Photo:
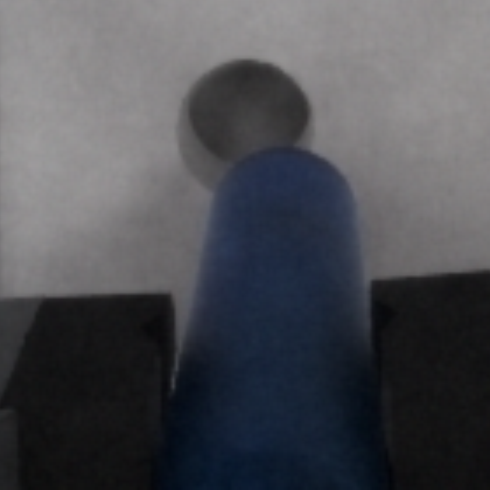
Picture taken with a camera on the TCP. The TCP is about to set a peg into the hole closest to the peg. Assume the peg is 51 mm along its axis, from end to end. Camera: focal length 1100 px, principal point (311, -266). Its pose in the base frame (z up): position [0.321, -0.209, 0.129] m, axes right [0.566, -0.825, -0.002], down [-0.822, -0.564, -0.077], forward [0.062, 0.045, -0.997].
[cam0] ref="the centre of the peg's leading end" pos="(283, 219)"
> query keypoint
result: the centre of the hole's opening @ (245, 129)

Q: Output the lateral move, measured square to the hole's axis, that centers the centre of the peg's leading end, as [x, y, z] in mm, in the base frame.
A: [0.5, 6.7, 0.0]
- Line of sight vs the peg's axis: 23 degrees
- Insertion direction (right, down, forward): [0.00, 0.08, 1.00]

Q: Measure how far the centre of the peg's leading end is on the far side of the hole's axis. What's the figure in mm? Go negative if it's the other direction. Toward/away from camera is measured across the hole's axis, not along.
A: +3.4

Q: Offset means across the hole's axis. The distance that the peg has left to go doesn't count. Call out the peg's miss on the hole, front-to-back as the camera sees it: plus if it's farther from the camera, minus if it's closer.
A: +3.4 mm

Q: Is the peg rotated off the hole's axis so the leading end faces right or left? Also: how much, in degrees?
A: 1 degree left
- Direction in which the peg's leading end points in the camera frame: [-0.01, 0.01, 1.00]

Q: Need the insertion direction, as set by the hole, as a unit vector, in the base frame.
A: [0.00, 0.00, -1.00]
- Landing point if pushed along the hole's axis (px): (287, 164)

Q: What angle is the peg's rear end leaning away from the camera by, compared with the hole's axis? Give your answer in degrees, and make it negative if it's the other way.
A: +4

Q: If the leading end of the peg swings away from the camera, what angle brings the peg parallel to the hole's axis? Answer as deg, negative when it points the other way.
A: +4
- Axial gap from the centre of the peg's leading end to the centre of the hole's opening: 18.8 mm
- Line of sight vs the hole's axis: 16 degrees
